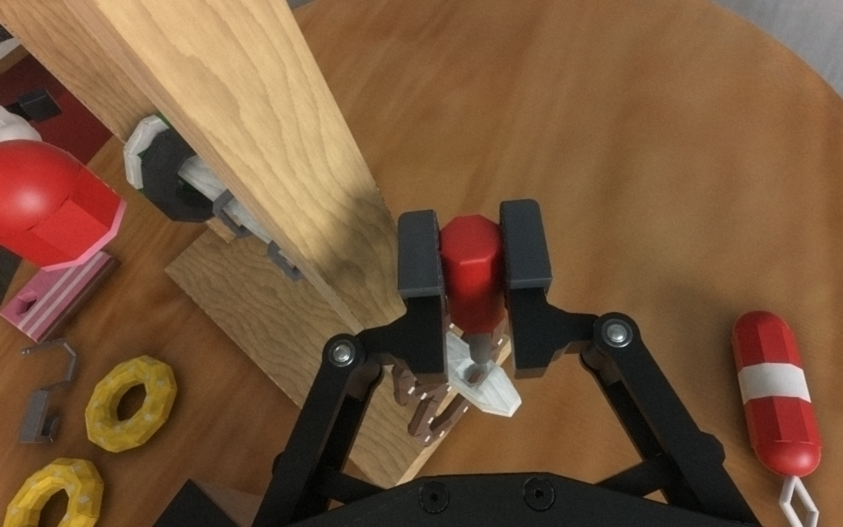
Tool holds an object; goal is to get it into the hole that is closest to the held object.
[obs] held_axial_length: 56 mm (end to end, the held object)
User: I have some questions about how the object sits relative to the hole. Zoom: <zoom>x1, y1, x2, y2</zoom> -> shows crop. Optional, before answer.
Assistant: <zoom>440, 310, 580, 450</zoom>
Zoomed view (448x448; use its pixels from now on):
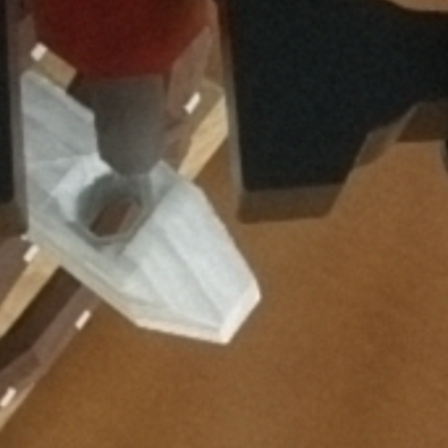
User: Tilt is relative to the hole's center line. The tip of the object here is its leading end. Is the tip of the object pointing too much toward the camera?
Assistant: Yes
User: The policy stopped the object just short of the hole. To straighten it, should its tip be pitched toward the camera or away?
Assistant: Its tip should be pitched away from the camera.
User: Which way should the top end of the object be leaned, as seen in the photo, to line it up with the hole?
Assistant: Left
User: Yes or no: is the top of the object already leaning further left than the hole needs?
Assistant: no
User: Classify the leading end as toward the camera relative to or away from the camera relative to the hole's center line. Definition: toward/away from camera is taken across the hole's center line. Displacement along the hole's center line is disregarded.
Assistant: toward
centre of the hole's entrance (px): x=105, y=197
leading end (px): x=133, y=162
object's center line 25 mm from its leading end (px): x=120, y=20
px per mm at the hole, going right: 9.9
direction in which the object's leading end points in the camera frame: [0.14, 0.60, 0.79]
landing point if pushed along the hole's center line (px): x=158, y=224
